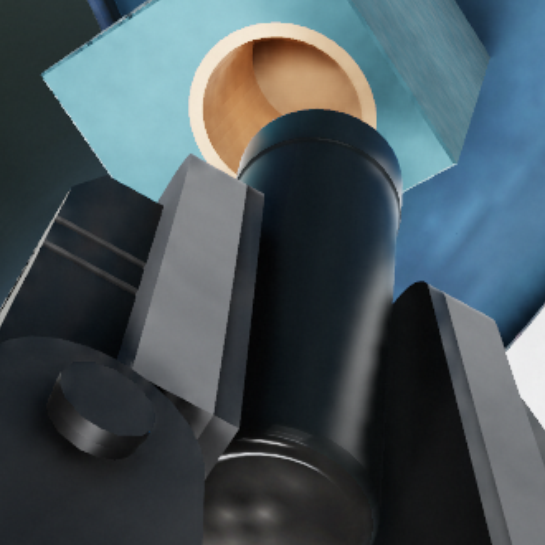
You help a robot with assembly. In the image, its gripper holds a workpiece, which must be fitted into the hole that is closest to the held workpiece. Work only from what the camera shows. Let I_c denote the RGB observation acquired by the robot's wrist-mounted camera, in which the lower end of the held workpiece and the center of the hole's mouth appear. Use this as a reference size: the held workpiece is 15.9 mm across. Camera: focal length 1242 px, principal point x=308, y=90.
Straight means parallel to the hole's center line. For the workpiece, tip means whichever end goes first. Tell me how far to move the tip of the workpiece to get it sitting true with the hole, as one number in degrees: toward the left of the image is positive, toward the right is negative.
-7.6°

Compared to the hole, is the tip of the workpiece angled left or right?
Left.

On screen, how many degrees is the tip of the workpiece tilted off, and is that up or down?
8.4°, up

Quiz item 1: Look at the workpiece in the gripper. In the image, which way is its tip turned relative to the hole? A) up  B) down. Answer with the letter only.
A

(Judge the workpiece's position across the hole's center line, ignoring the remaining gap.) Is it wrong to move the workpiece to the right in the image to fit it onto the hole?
Yes

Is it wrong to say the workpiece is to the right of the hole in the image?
No

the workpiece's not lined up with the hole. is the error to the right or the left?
to the right
